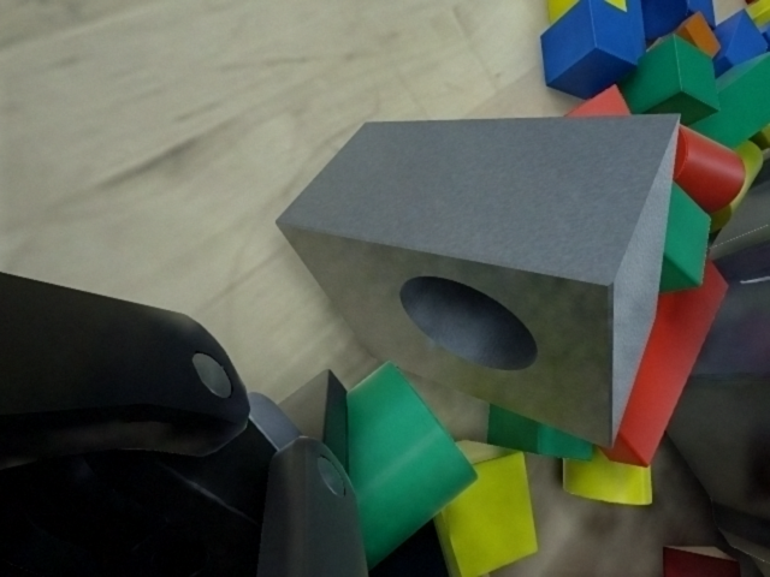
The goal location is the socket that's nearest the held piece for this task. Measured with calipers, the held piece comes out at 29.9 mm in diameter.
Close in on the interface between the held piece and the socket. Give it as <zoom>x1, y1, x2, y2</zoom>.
<zoom>230, 177, 630, 577</zoom>
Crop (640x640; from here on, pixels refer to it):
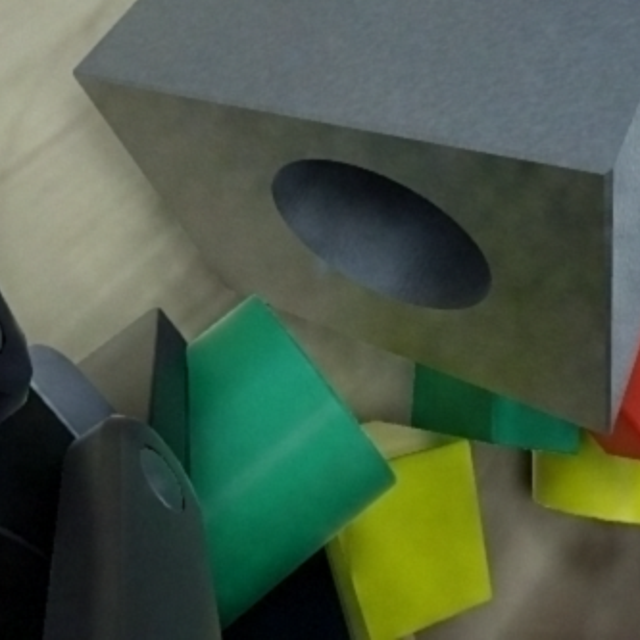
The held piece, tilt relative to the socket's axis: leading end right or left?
right
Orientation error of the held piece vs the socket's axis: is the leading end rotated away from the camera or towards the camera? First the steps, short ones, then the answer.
If it were straight, the held piece would be seen about 76° from end-on
It's seen about 89° from end-on
Its rear end leans 89 - 76 = 13° away from the camera, so its leading end points towards the camera
Answer: towards
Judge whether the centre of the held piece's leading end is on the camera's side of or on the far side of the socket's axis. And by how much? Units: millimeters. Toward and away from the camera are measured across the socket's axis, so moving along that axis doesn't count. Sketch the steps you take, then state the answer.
Leading end at [323, 382], socket at [374, 239]
Gap along the axis ≈ 18.1 mm
Pushed straight in, it lands at [382, 273]
Its miss has a component of 25.6 px away from the camera
Scale that way ≈ 3.05 px/mm
Offset = 25.6 / 3.05 = 8.4 mm
Answer: far side, 8.4 mm
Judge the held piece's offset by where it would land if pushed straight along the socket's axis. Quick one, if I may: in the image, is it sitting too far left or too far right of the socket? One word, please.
right
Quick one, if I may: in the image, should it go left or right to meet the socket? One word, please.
left
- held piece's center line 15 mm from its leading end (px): [234, 455]
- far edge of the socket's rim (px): [353, 280]
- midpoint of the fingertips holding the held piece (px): [185, 458]
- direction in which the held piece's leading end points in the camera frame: [0.79, -0.60, 0.11]
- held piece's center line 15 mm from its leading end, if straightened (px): [267, 487]
